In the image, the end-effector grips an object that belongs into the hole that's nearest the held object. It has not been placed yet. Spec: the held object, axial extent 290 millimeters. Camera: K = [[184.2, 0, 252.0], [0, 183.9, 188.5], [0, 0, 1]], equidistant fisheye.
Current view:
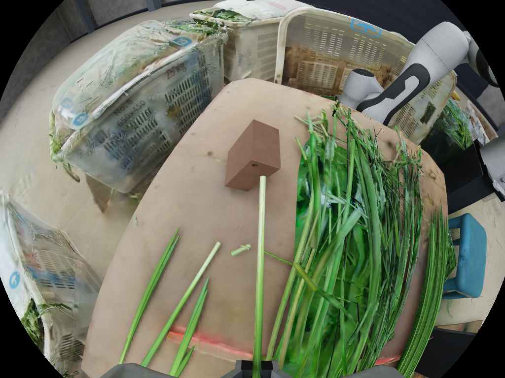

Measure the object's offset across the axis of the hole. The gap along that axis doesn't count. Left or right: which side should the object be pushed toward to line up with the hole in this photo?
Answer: left

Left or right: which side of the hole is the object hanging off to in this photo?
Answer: right

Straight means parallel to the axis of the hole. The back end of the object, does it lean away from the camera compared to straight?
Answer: Yes

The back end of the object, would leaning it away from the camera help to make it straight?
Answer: No

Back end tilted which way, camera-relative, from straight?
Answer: Away from the camera.
